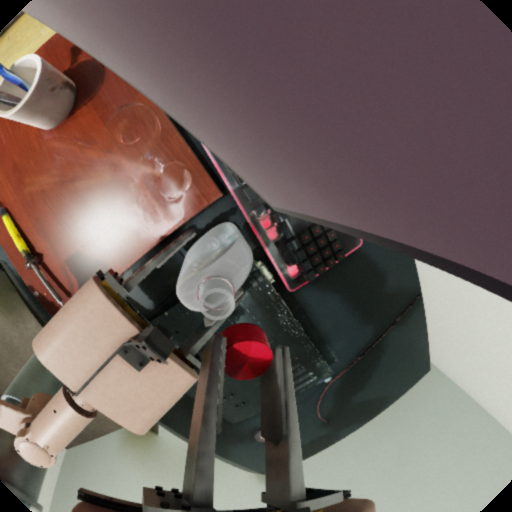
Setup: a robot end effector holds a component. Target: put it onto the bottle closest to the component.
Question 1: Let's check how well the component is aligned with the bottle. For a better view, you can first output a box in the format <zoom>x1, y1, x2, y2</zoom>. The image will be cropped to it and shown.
<zoom>180, 290, 290, 400</zoom>
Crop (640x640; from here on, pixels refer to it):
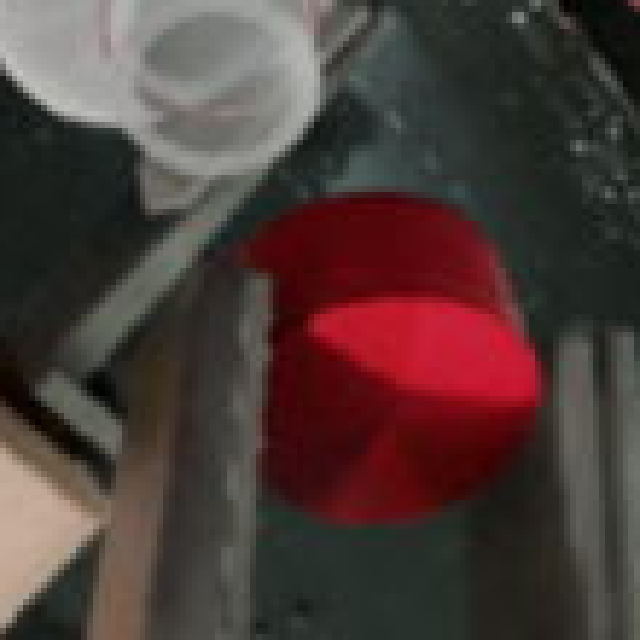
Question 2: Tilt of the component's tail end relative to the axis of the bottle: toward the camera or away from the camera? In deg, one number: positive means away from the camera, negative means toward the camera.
0
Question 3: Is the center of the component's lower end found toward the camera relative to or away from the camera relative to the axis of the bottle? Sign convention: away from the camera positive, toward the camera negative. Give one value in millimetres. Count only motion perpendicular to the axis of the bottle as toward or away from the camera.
14
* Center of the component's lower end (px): (362, 310)
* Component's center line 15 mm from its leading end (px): (385, 402)
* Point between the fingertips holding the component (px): (380, 351)
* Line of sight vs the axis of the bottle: 28°
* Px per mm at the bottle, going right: 8.4
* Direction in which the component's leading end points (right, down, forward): [-0.20, -0.28, 0.94]
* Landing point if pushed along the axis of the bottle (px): (326, 171)
